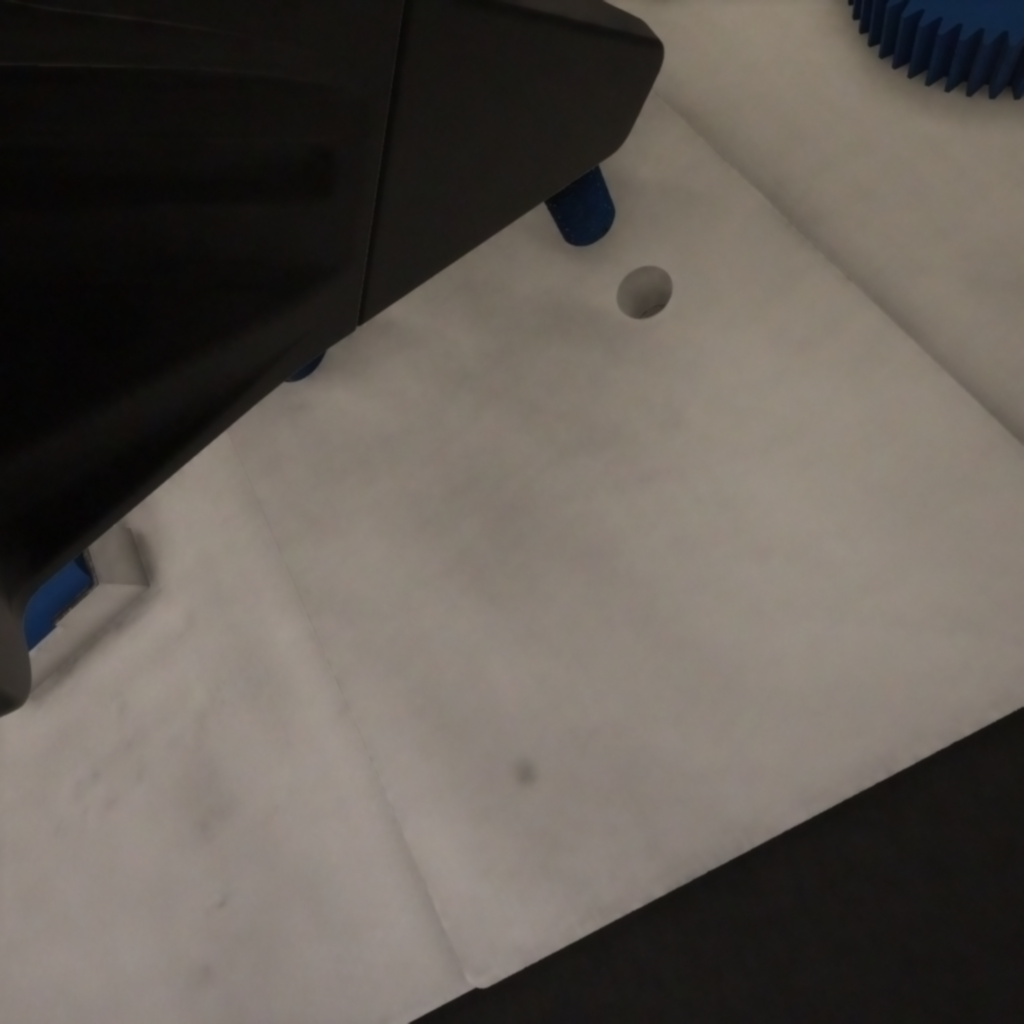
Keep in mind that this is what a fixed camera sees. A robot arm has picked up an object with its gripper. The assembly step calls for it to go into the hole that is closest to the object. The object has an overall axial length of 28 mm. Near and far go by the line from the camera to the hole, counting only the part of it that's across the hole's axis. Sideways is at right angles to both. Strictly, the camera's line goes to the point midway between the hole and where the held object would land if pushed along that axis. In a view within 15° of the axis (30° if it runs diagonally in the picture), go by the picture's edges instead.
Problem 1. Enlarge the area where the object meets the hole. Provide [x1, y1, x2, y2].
[470, 170, 700, 400]
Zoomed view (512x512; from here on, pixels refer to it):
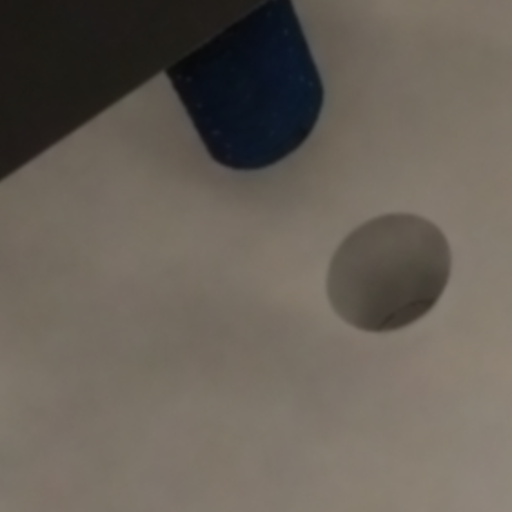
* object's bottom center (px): x=262, y=112
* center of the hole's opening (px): x=387, y=271
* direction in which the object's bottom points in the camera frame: [0.39, 0.19, 0.90]
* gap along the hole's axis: 16.2 mm
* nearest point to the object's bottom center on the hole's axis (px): x=330, y=146
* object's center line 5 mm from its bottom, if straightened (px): x=237, y=64
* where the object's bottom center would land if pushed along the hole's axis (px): x=326, y=238
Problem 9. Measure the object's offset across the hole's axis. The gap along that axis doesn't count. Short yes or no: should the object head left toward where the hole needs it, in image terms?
No
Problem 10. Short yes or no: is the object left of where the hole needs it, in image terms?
Yes
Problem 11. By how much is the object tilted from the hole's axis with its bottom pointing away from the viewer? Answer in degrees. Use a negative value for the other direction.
-2
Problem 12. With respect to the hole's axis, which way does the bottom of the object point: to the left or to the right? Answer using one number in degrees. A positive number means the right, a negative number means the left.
-2
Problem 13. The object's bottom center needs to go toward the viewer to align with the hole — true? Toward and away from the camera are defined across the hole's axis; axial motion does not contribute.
yes
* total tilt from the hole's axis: 2 degrees
